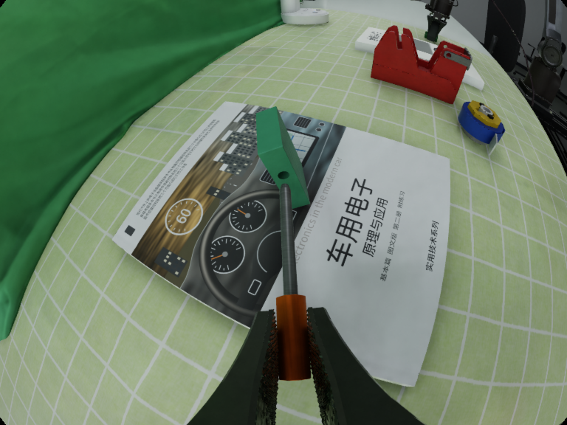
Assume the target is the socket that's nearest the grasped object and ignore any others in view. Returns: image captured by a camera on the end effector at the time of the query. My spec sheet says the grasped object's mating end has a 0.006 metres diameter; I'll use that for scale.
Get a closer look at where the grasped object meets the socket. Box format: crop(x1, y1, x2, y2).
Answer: crop(250, 160, 350, 260)
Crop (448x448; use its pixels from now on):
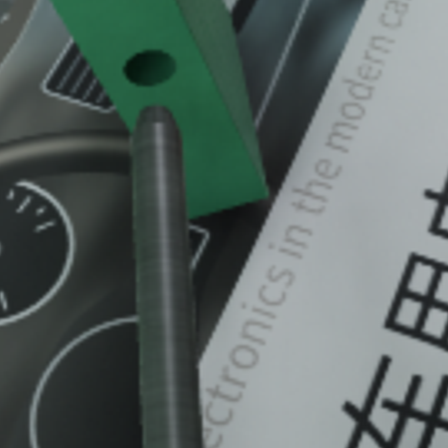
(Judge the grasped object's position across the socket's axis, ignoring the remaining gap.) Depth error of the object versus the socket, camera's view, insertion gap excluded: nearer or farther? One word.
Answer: nearer
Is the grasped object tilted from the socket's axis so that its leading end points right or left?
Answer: Right
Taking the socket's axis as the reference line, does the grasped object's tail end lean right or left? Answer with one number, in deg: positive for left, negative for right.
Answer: 4
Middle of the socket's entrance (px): (150, 68)
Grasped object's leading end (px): (155, 115)
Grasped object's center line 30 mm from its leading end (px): (167, 337)
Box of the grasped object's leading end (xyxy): [134, 102, 175, 128]
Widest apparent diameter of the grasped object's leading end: 41 px
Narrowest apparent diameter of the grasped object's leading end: 26 px
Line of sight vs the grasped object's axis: 50°
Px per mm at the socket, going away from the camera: 5.3
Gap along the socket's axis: 9 mm
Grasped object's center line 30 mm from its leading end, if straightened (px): (186, 338)
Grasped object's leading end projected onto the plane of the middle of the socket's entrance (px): (147, 59)
